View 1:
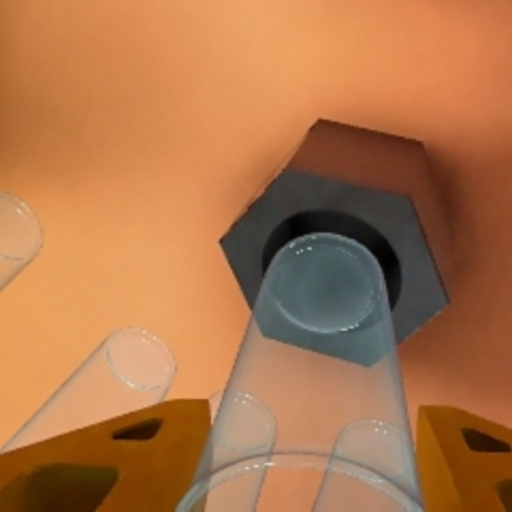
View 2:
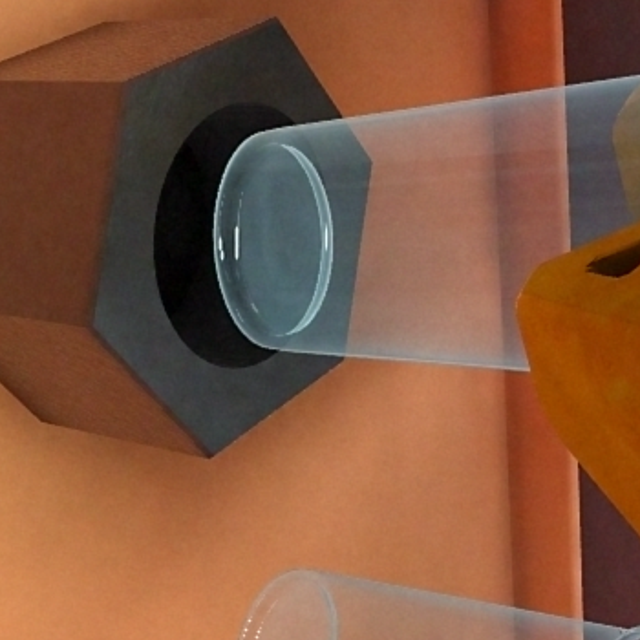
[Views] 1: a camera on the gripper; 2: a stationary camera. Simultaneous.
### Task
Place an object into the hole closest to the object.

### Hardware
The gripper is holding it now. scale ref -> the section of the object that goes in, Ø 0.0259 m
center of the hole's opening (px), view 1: (330, 273)
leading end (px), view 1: (325, 284)
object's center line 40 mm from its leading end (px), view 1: (310, 455)
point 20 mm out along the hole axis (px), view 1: (305, 338)
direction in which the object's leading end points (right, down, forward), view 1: [0.06, -0.35, 0.93]
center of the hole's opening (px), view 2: (247, 235)
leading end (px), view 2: (273, 239)
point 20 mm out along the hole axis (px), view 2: (397, 249)
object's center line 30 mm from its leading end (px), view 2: (537, 231)
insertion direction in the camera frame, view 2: [-0.77, -0.06, 0.63]
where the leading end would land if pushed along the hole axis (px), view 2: (246, 237)
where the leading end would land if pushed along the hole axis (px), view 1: (329, 273)
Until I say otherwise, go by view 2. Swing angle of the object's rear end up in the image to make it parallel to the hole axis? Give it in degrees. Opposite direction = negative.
-6.1
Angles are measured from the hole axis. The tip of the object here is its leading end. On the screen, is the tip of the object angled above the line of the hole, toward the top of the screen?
No
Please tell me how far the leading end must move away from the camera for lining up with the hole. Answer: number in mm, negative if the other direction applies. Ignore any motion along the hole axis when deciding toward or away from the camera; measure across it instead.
0
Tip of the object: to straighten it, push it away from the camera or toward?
Away
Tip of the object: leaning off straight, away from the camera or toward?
Toward
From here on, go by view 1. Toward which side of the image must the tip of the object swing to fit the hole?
Right
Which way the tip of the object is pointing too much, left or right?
It points too much to the left.
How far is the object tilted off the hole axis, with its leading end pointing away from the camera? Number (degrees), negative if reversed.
3.6
